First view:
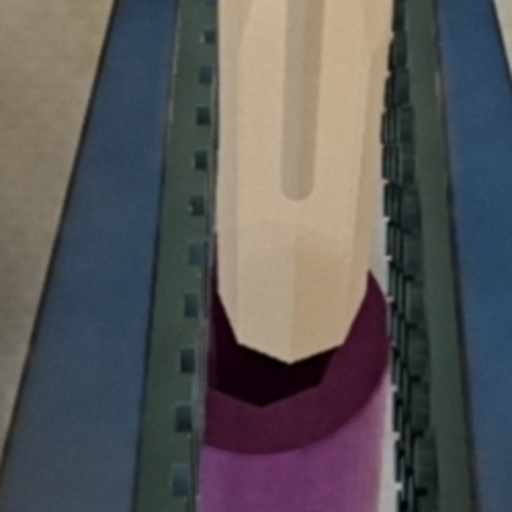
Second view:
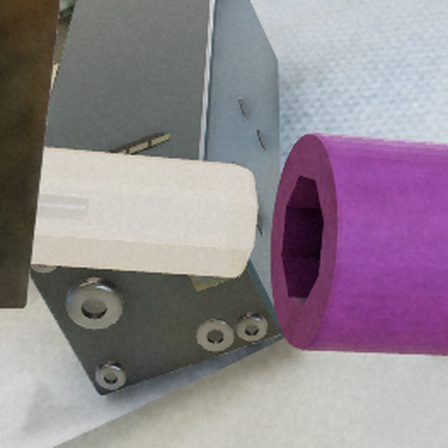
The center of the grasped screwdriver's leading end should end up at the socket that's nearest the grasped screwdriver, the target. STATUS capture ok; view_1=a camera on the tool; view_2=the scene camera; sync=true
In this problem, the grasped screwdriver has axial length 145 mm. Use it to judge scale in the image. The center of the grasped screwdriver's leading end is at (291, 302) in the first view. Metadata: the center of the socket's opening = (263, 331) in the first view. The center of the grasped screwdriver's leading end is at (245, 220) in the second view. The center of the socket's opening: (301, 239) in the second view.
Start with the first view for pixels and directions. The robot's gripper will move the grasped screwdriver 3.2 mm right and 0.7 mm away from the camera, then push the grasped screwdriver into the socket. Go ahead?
Not yet. That move goes the wrong way. Shift the grasped screwdriver 3.2 mm left and 0.7 mm away from the camera. Then slide it straight in.
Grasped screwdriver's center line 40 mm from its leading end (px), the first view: (302, 77)
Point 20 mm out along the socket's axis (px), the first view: (260, 234)
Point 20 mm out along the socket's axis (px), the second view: (159, 230)
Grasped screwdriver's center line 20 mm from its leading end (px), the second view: (101, 209)
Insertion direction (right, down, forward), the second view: [0.95, 0.10, 0.29]
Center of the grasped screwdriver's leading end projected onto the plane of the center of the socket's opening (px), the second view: (296, 224)
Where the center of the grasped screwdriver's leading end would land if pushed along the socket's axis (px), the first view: (292, 335)
